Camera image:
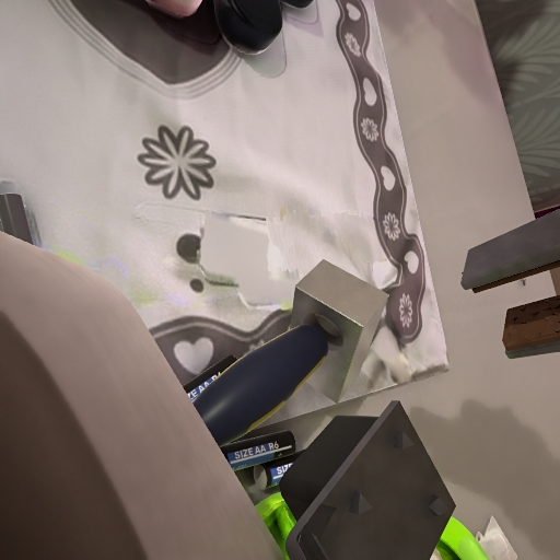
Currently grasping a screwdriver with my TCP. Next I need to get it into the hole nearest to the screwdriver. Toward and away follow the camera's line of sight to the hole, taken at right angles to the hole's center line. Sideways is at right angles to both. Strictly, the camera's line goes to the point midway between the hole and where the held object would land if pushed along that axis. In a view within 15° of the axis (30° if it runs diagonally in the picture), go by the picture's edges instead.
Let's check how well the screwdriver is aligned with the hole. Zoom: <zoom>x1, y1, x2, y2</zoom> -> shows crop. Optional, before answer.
<zoom>170, 250, 420, 500</zoom>
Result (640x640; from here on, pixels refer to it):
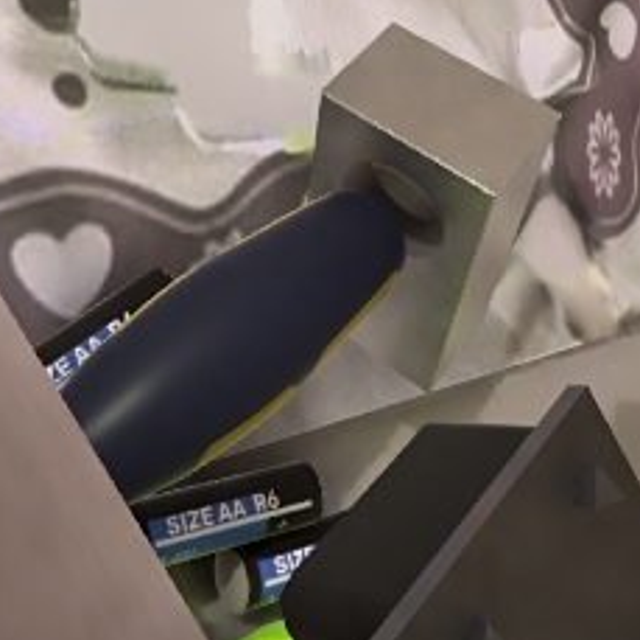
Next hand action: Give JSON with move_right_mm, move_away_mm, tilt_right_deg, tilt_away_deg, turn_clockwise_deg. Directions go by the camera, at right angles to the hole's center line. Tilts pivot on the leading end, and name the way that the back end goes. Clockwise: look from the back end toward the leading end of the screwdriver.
{"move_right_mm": 0.5, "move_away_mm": -4.5, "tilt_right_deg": 9, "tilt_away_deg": 2, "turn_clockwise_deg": 0}
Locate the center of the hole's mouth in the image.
(391, 210)
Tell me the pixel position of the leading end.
(373, 227)
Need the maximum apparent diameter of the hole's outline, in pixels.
123
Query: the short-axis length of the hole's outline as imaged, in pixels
68
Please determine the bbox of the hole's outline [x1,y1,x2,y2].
[342, 161, 444, 257]
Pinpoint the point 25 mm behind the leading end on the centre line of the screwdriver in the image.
(288, 294)
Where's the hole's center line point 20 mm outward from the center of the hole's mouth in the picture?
(335, 274)
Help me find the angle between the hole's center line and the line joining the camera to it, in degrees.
56
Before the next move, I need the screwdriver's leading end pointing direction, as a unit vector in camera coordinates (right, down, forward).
[0.70, -0.43, 0.57]
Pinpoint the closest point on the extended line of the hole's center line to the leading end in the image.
(383, 220)
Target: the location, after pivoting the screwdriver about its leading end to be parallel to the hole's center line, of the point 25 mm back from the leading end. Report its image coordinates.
(301, 309)
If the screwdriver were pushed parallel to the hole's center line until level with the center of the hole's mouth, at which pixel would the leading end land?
(382, 217)
